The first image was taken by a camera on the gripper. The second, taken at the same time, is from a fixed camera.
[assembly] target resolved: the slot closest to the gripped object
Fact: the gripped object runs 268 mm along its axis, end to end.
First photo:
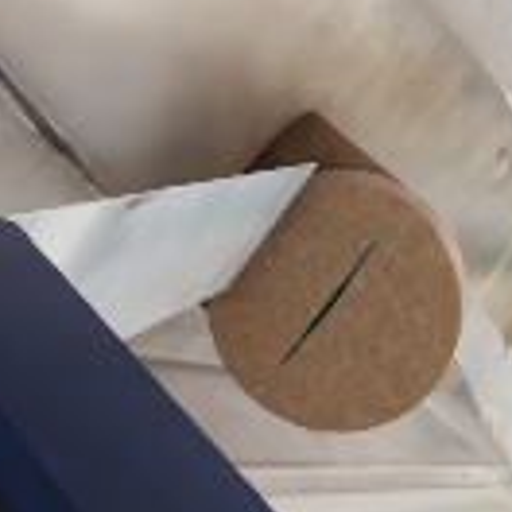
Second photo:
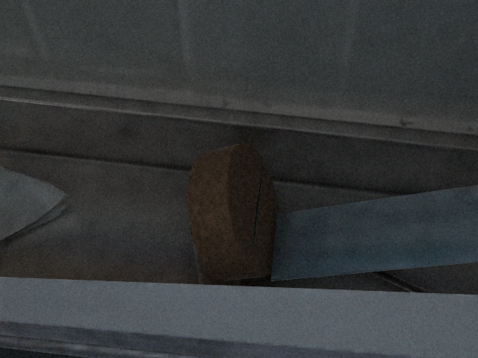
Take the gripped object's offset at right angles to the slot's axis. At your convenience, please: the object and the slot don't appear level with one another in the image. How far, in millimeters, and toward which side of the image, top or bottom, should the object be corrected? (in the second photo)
Toward the top, 24.0 mm
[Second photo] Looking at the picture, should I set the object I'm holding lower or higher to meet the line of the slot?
higher
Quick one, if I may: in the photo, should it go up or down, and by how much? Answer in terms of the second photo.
Up, 24.0 mm
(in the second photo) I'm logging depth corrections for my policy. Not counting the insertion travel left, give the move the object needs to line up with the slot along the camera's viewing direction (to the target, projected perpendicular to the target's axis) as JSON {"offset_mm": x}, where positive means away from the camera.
{"offset_mm": -18.5}
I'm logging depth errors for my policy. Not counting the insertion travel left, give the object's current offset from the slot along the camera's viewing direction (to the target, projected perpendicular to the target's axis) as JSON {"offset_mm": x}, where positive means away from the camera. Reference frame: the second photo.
{"offset_mm": 18.5}
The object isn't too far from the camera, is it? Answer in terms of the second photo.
Yes, it is.
